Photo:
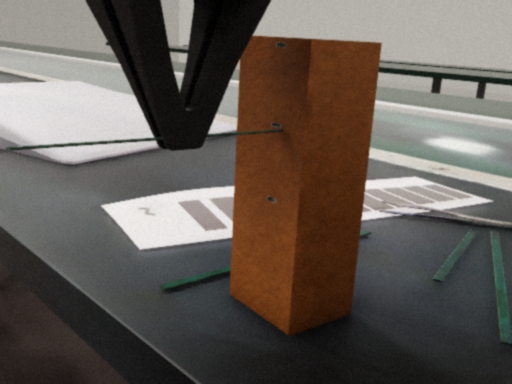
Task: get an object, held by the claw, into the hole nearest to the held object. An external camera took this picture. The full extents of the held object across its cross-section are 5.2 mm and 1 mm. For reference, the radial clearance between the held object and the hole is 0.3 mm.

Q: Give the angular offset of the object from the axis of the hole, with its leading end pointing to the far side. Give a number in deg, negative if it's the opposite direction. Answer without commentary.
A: -0.2

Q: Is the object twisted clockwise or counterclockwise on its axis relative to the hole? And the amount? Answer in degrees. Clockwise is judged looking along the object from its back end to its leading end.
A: Unclear from this view: probably between 2.0° clockwise and 29.0° counterclockwise. I'd look again from closer, or from another side.

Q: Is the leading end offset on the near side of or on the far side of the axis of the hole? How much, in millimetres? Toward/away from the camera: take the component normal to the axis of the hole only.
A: Near side, 2.7 mm

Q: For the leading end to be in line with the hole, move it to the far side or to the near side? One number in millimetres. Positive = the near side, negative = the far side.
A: -2.7

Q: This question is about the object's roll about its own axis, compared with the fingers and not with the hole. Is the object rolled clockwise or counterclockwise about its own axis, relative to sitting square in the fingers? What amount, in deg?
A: Hard to tell from this view: somewhere between 2.0° counterclockwise and 33.0° counterclockwise. A closer look or another angle would help.

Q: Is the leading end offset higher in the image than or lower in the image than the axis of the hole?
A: Lower

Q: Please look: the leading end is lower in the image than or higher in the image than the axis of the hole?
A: Lower

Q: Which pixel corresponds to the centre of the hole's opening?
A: [276, 125]

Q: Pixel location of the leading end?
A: [279, 130]

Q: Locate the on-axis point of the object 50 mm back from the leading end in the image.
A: [175, 137]

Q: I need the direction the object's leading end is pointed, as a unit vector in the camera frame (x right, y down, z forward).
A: [0.80, -0.12, 0.59]

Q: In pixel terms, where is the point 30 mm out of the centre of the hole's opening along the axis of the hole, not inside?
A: [217, 129]

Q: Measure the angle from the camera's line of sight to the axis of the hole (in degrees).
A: 51.0°

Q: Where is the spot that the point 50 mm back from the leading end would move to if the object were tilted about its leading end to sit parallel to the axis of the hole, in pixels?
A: [176, 138]

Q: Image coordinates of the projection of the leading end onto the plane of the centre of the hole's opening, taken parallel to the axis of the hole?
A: [280, 130]
